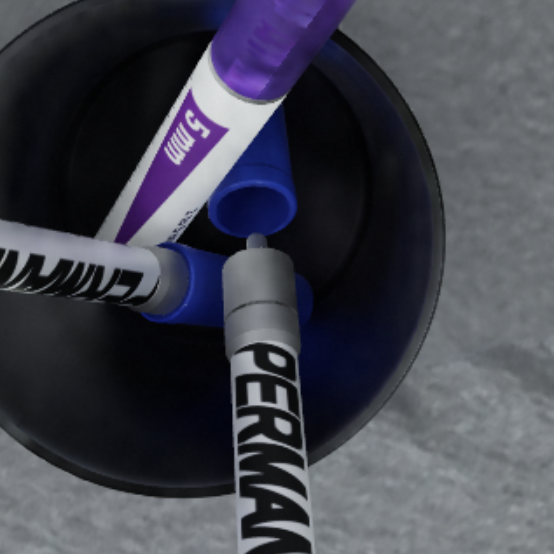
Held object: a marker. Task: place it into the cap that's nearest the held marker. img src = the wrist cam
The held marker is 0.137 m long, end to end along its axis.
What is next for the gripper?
It's lined up and straight, so push it straight in.
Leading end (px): (256, 234)
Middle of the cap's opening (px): (253, 210)
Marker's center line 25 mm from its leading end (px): (263, 351)
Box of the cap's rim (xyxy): [215, 185, 290, 234]
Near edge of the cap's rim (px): (251, 185)
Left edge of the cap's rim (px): (215, 213)
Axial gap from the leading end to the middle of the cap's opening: 6 mm
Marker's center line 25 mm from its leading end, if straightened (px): (265, 349)
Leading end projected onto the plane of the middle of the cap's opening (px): (254, 211)
